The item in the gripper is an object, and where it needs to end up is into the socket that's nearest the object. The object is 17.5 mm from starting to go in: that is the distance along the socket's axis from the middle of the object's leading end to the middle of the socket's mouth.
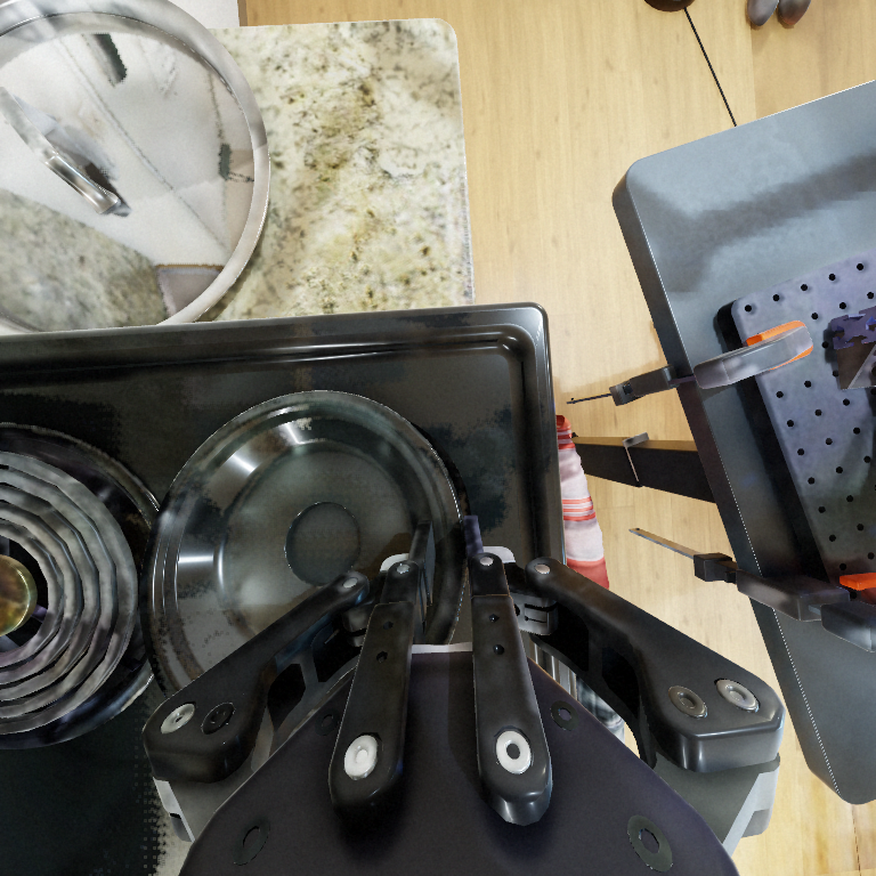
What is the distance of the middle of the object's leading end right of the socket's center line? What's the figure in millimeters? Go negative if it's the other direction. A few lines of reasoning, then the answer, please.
Leading end at [326, 541], socket at [354, 524]
Gap along the axis ≈ 17.5 mm
Pushed straight in, it lands at [335, 532]
Its miss has a component of 19.4 px left
Scale that way ≈ 1.39 px/mm
Offset = 19.4 / 1.39 = 14.0 mm
Answer: -14.0

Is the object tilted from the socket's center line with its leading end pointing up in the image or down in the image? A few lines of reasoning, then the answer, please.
Leading end at [326, 541]
30 mm back along its center line: [301, 544]
If it were straight, that would be at [306, 562]
The difference has a component of 16.0 px up in the image
At about 1.78 px/mm, that's 16.0 / 1.78 = 9.0 mm
Its rear end leans asin(9.0 / 30) = 17° that way, so its leading end points down in the image
Answer: Down

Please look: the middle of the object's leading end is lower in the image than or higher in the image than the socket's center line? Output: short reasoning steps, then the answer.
Leading end at [326, 541], socket at [354, 524]
Gap along the axis ≈ 17.5 mm
Pushed straight in, it lands at [335, 532]
Its miss has a component of 8.2 px down in the image
Scale that way ≈ 1.38 px/mm
Offset = 8.2 / 1.38 = 5.9 mm
Answer: Lower

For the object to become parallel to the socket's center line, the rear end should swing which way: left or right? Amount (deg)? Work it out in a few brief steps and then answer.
Leading end at [326, 541]
30 mm back along its center line: [301, 544]
If it were straight, that would be at [306, 562]
The difference has a component of 6.2 px left
At about 1.81 px/mm, that's 6.2 / 1.81 = 3.4 mm
Its rear end leans asin(3.4 / 30) = 7° that way, so its leading end points right
Answer: Right, 7 deg

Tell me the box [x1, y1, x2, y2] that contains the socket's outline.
[236, 407, 470, 640]

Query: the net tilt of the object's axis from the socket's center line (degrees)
19 deg
